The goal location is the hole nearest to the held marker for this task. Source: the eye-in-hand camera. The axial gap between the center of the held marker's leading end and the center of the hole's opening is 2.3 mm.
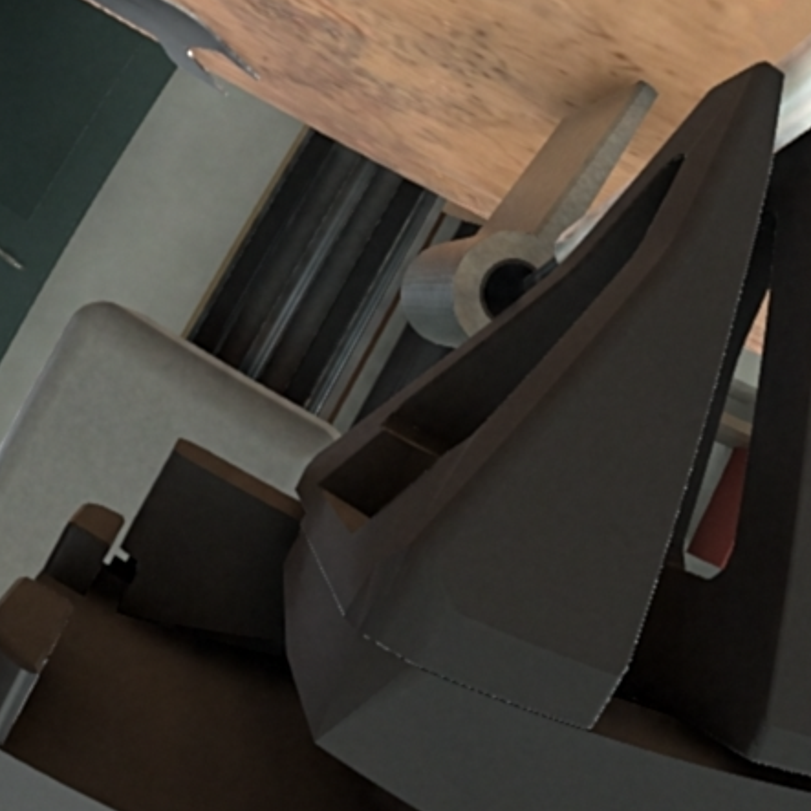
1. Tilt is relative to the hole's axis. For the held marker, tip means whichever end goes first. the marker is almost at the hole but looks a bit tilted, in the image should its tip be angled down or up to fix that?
its tip should be angled up.
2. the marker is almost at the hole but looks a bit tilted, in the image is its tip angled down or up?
its tip is angled down.
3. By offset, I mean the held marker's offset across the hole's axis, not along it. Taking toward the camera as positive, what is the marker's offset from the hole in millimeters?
-2.7 mm
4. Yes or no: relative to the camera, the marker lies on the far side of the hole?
Yes
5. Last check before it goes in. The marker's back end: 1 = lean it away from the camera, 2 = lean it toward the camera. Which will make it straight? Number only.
2
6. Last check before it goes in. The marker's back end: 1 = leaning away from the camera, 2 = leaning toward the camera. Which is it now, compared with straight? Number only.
1
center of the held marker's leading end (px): [530, 287]
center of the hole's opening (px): [513, 293]
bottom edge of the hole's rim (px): [514, 324]
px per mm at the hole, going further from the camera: 4.8
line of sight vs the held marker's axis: 31°
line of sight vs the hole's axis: 19°
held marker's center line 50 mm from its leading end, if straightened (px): [648, 281]
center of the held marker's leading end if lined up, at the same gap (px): [517, 293]
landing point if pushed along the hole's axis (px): [526, 287]
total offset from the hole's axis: 3.0 mm
